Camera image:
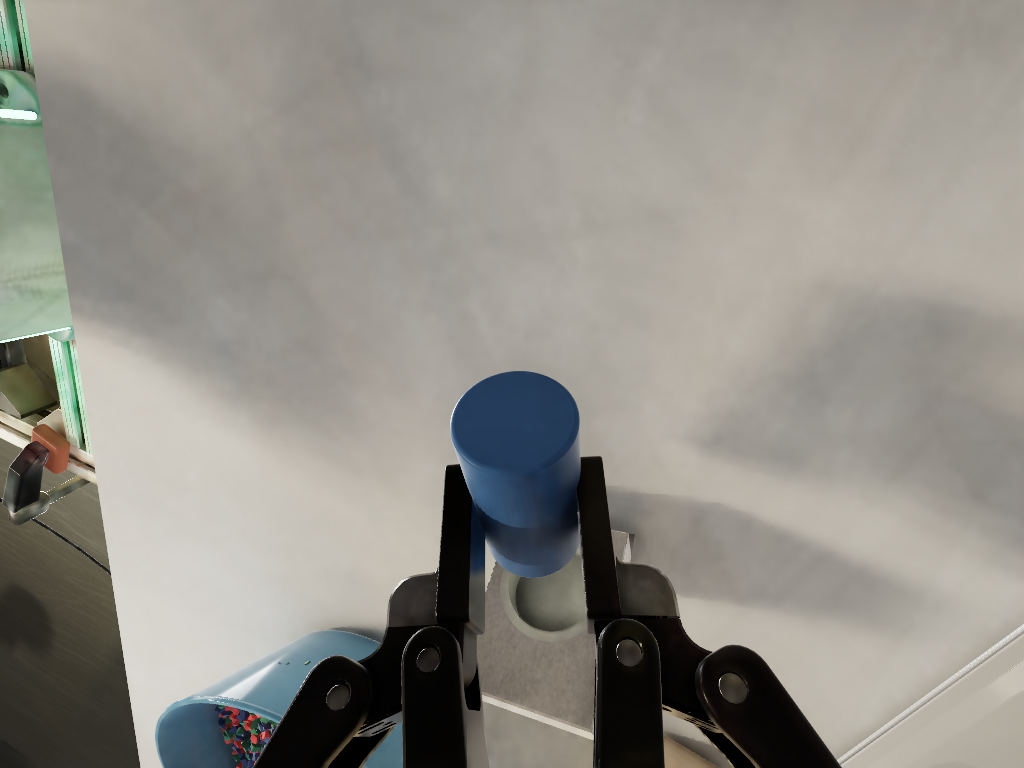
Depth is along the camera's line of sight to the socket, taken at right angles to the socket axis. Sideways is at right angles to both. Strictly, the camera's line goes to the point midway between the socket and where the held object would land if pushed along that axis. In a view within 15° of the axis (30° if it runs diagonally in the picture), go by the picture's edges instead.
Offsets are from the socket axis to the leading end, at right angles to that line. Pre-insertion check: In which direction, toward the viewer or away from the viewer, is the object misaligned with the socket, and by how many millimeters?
Away from the viewer, 7 mm
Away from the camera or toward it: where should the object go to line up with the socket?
Toward it
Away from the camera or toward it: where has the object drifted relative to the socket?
Away from it
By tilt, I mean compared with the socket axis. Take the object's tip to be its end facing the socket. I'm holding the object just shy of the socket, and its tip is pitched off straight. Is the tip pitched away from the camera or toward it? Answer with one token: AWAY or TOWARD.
AWAY
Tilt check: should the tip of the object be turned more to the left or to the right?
right
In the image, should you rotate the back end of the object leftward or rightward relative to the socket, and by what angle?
Leftward, 6°
